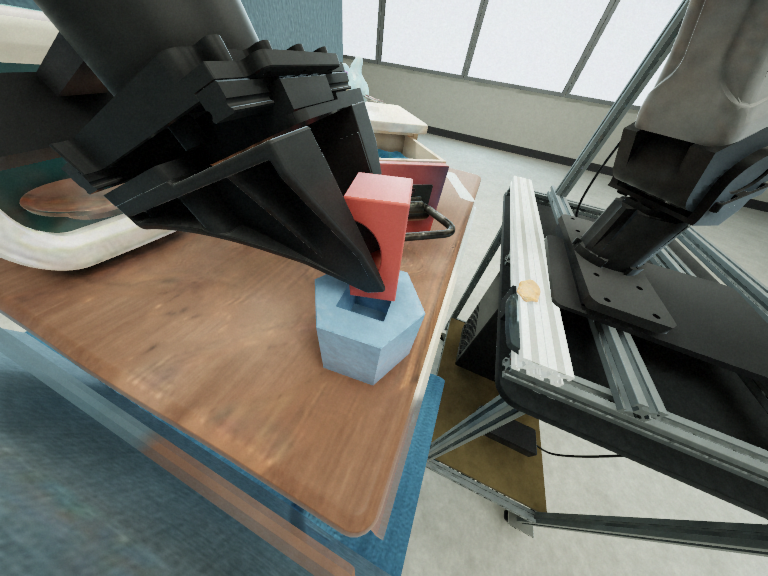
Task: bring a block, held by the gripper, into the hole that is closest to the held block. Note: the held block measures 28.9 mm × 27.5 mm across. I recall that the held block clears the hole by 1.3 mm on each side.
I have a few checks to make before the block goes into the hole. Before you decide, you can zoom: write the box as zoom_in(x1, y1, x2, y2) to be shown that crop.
zoom_in(240, 140, 470, 370)
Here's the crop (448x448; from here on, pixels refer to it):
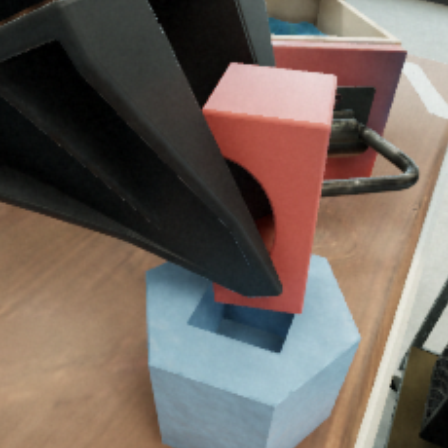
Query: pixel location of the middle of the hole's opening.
[250, 302]
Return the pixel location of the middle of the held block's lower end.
[265, 276]
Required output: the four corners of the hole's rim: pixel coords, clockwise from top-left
[225, 259], [306, 283], [280, 354], [185, 324]
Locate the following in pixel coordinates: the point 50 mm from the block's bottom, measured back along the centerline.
[272, 133]
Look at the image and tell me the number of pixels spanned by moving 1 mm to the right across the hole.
3.1
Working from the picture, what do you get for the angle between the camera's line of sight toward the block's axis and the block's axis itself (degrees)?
45°
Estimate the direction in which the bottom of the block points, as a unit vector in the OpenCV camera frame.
[-0.06, 0.69, 0.72]
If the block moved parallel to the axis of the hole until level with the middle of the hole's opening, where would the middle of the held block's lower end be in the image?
[263, 287]
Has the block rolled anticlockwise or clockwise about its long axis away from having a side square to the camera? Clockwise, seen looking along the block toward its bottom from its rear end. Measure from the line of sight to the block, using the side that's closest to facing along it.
clockwise
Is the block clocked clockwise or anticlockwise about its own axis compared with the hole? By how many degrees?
anticlockwise, 9°
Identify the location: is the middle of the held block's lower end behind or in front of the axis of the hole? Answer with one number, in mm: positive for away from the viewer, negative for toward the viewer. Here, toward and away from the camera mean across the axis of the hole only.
+7.7
